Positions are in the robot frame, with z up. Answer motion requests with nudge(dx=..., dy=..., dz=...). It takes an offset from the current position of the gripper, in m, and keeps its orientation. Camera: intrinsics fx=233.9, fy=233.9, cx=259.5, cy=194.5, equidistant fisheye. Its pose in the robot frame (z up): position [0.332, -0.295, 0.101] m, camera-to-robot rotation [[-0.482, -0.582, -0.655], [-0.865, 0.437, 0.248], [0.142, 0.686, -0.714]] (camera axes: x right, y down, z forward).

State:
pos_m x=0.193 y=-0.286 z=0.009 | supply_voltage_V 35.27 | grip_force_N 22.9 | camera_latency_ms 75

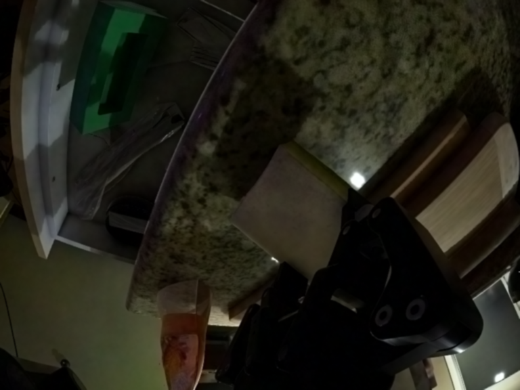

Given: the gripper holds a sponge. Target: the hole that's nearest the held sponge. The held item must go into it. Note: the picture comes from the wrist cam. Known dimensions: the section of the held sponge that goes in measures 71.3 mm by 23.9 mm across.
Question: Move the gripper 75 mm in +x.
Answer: nudge(dx=0.075, dy=0.000, dz=0.000)
